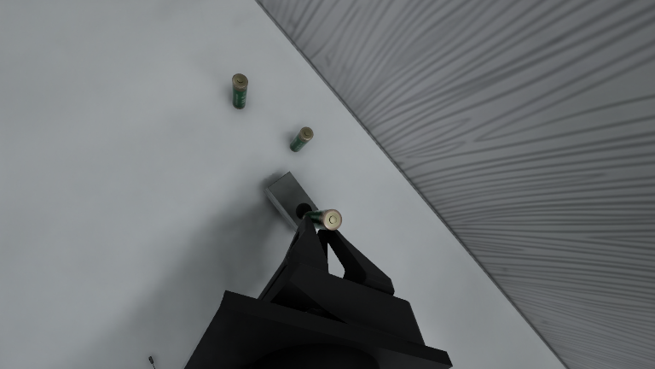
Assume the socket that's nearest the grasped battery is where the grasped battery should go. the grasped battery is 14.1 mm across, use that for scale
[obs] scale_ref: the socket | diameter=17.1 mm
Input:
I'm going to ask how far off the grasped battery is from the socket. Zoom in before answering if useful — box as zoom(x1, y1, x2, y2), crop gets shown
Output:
zoom(260, 180, 360, 280)
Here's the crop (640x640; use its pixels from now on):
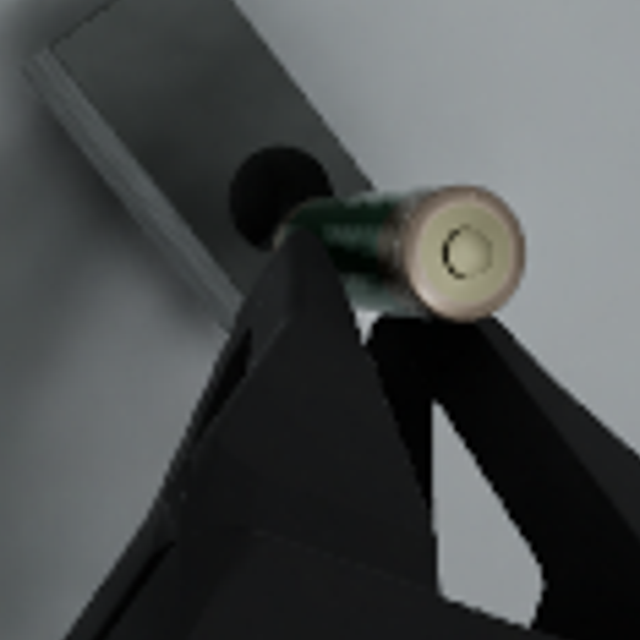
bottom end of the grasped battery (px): (322, 251)
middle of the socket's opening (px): (281, 199)
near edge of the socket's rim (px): (228, 201)
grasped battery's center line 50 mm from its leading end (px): (470, 252)
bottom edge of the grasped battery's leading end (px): (323, 305)
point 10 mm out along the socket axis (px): (299, 197)
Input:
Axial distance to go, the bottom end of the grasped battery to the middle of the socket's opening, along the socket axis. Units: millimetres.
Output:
Hard to tell from this far: probably 17 to 43 mm. A closer look would help.
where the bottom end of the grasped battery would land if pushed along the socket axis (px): (246, 250)
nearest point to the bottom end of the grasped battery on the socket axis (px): (363, 192)
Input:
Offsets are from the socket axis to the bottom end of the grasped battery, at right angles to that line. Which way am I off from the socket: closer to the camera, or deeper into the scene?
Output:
Closer to the camera.
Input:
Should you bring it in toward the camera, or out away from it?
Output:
Out away from it
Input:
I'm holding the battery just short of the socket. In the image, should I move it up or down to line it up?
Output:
up
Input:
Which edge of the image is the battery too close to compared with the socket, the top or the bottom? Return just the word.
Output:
bottom
